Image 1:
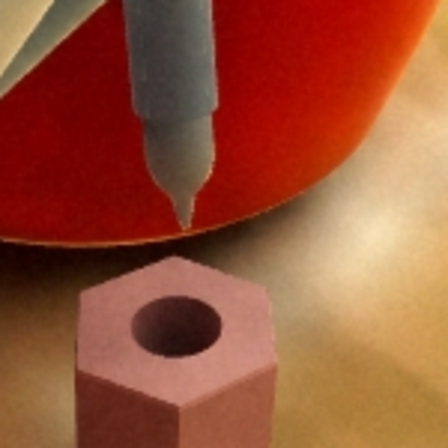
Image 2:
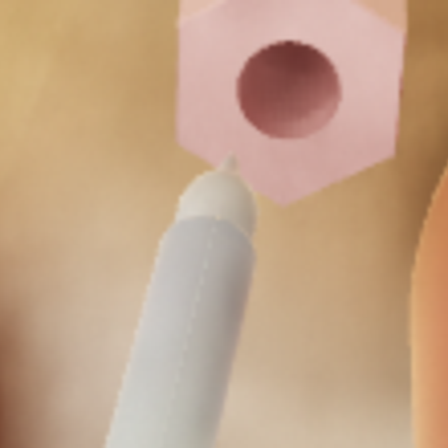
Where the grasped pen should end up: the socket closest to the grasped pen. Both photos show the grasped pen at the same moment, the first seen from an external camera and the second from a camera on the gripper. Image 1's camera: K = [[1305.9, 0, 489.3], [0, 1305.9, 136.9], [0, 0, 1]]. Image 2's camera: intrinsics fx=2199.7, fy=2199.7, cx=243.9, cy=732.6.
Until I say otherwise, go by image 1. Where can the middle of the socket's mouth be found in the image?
(176, 326)
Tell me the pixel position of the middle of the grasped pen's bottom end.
(185, 228)
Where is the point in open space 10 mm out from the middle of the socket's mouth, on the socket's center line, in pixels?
(179, 252)
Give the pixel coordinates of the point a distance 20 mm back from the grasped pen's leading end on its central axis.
(171, 48)
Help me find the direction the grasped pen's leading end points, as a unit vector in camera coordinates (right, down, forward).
[-0.03, 0.90, 0.43]
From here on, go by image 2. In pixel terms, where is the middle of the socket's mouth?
(289, 91)
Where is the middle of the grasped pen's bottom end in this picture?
(233, 153)
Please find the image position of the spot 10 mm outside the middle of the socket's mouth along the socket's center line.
(286, 142)
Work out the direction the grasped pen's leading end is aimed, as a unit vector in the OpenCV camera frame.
[0.14, -0.76, 0.63]
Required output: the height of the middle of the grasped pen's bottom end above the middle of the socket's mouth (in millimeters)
9.1 mm
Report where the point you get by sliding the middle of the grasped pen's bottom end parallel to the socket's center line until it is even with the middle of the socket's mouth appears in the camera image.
(237, 106)
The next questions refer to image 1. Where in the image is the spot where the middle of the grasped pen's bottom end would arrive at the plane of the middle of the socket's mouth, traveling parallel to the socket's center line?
(183, 295)
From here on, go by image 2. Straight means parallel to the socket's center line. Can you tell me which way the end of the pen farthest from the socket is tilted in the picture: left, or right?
Left
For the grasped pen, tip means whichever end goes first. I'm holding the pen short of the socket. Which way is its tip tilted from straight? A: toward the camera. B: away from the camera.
A
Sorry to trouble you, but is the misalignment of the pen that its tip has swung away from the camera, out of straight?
No
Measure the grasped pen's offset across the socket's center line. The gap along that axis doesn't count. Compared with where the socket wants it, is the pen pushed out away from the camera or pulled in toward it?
Pushed out
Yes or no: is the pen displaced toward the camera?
No
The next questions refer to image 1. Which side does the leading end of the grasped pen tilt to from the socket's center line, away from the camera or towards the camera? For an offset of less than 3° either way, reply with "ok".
Towards
